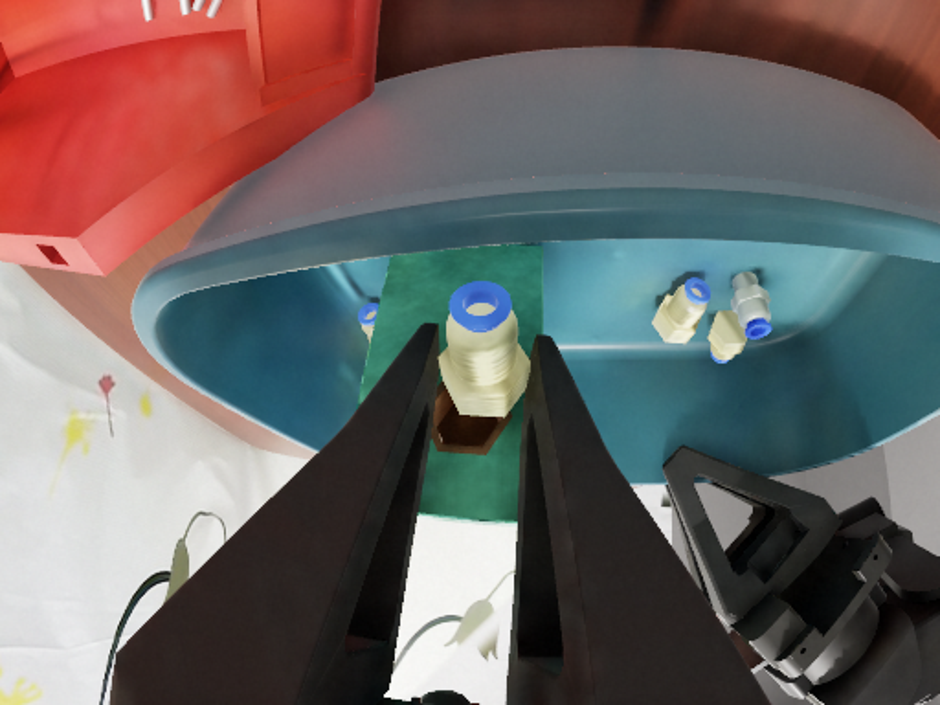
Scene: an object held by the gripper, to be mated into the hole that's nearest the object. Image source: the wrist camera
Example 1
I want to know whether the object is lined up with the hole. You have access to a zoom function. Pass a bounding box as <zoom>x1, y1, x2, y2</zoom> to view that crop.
<zoom>370, 220, 640, 490</zoom>
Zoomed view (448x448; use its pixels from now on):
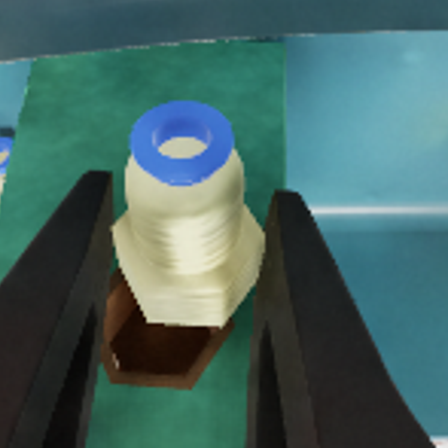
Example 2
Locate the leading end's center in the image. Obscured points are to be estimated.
[190, 271]
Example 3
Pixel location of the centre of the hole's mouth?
[157, 320]
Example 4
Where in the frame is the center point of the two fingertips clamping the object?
[189, 212]
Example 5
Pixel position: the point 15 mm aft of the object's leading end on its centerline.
[185, 200]
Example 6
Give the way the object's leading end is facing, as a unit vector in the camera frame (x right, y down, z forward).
[0.07, 0.60, 0.80]
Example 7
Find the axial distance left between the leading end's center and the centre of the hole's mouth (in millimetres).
20.2 mm
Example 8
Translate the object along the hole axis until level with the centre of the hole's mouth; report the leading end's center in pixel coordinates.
[194, 319]
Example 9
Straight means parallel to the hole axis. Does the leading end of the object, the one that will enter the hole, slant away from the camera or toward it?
toward
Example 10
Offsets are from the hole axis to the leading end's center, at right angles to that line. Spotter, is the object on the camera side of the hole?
Yes
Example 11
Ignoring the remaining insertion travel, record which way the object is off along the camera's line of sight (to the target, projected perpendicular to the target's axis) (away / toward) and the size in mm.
Toward, 1.0 mm
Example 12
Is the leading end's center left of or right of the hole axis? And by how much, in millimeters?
right, 5.9 mm
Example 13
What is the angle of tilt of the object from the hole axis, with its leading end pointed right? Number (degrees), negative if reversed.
-2
